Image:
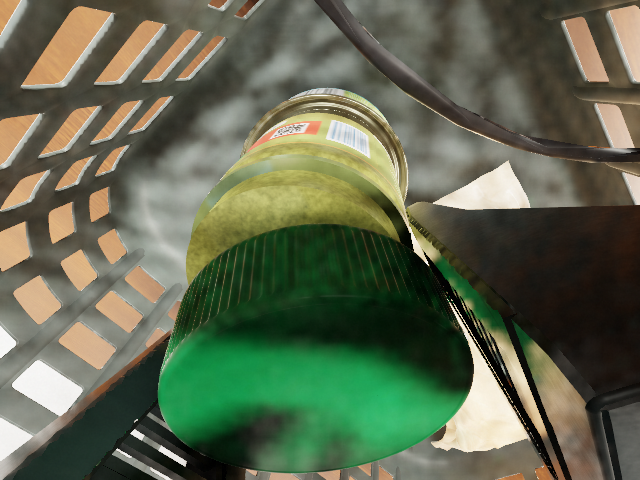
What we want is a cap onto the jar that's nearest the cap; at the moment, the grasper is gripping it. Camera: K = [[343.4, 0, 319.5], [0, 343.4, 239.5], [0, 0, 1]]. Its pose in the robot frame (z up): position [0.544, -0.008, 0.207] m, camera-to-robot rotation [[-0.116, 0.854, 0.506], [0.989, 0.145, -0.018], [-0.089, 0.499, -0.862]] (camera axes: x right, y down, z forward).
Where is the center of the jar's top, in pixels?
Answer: x=294, y=290

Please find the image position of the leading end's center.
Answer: x=314, y=331

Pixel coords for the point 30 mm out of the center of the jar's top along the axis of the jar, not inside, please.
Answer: x=269, y=389

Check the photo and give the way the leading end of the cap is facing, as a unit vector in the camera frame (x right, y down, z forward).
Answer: [-0.09, -0.58, 0.81]

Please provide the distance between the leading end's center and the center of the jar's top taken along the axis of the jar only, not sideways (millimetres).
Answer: 7.0 mm

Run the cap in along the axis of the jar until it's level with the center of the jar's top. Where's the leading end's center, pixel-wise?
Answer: x=316, y=312

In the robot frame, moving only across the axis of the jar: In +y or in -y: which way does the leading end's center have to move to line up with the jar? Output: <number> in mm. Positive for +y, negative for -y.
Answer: -6.8

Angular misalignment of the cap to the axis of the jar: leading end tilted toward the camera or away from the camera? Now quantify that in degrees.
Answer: Toward, 4°

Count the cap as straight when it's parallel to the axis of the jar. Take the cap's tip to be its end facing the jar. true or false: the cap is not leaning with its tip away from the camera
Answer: true

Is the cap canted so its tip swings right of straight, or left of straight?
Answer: Left

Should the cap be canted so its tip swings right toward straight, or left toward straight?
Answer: Right

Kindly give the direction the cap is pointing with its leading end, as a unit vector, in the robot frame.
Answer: [-0.07, -0.18, -0.98]

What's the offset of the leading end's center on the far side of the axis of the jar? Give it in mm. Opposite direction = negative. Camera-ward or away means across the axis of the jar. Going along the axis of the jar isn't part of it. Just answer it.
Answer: 6.2

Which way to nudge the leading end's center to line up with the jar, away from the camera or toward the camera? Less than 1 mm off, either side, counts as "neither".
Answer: Toward

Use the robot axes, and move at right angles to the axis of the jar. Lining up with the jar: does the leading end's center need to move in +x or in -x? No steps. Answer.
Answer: -x

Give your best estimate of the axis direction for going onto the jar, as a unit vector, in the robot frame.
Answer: [0.00, 0.00, -1.00]
